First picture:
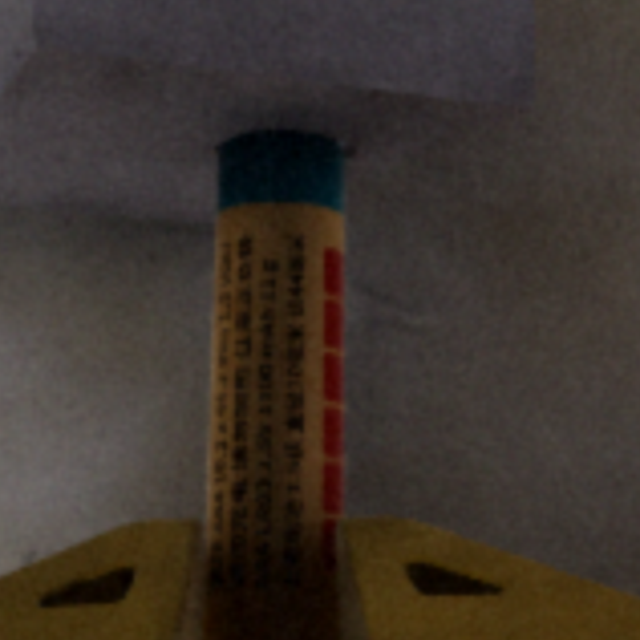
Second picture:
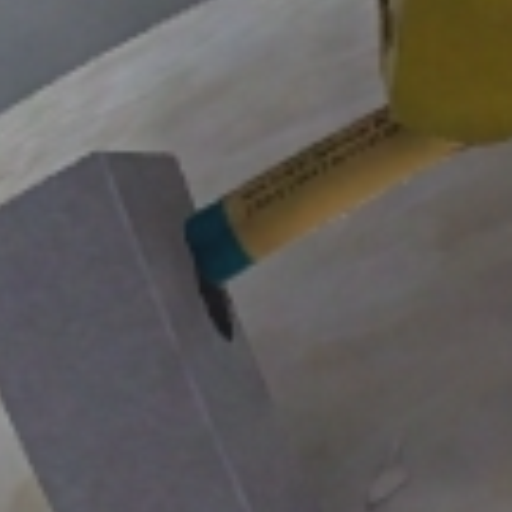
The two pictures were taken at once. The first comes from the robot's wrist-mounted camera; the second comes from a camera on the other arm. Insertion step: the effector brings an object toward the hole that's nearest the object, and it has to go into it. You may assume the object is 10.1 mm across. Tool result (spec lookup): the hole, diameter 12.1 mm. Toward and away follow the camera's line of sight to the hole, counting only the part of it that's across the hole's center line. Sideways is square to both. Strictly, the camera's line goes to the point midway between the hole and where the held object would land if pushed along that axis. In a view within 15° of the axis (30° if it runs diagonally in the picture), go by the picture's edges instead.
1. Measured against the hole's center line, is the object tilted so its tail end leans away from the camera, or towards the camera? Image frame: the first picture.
Towards
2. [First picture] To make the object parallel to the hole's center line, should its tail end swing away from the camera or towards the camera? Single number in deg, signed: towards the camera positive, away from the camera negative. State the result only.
-5
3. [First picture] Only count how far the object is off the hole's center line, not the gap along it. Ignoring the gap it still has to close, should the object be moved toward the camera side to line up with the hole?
No
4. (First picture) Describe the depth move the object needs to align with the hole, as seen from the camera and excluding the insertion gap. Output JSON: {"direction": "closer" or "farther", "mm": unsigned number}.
{"direction": "farther", "mm": 7}
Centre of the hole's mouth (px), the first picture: [286, 150]
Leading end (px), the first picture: [281, 142]
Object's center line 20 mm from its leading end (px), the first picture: [277, 396]
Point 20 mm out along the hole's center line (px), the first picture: [282, 390]
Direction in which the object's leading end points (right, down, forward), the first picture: [0.02, -0.95, 0.30]
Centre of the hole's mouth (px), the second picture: [213, 299]
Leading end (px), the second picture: [198, 255]
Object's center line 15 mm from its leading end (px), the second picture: [304, 192]
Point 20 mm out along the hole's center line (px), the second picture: [358, 230]
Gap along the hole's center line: 1 mm
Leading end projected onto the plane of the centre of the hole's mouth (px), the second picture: [192, 258]
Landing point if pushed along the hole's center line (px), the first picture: [282, 132]
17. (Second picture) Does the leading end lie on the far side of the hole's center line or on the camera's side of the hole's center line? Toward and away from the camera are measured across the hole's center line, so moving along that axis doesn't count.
Camera's side
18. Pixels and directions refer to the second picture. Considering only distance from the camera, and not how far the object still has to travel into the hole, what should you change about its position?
Move it farther from the camera
